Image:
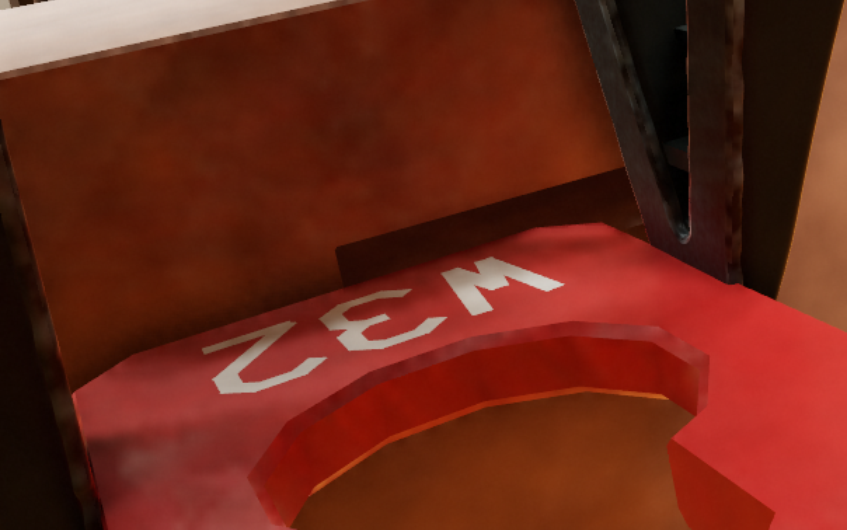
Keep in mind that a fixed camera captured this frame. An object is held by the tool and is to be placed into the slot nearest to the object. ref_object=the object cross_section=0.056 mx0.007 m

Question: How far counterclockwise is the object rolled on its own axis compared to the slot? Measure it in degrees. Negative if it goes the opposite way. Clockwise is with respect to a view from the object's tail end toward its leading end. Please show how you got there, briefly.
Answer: Across its leading end, its midline runs from (124, 391) to (553, 251)
Matched to the slot, that would run from (124, 393) to (552, 249)
So it's rolled about 1° clockwise
Answer: -1

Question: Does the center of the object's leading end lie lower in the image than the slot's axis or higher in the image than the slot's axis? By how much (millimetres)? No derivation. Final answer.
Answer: 5.6 mm lower

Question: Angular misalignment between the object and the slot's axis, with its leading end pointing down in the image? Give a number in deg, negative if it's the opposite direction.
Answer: 7

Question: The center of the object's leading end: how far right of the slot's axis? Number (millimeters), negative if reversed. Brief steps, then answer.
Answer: Leading end at (353, 316), slot at (579, 211)
Gap along the axis ≈ 7.7 mm
Pushed straight in, it lands at (342, 291)
Its miss has a component of 241.4 px left
Scale that way ≈ 8.56 px/mm
Offset = 241.4 / 8.56 = 28.2 mm
Answer: -28.2
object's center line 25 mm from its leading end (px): (421, 382)
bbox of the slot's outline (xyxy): [334, 121, 792, 311]
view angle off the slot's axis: 26 degrees
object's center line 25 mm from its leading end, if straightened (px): (400, 417)
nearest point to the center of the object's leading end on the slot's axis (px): (600, 231)
